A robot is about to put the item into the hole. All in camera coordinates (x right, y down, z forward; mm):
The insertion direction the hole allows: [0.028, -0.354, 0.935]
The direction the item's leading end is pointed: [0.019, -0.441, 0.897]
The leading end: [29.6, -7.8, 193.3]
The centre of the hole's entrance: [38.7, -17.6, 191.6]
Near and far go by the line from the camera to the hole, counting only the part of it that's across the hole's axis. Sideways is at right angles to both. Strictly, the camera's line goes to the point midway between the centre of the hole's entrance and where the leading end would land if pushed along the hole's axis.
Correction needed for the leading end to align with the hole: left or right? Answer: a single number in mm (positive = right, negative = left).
12
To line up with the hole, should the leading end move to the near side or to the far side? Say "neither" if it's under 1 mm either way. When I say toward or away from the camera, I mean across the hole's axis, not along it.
near side
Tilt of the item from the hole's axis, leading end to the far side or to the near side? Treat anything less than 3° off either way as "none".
near side
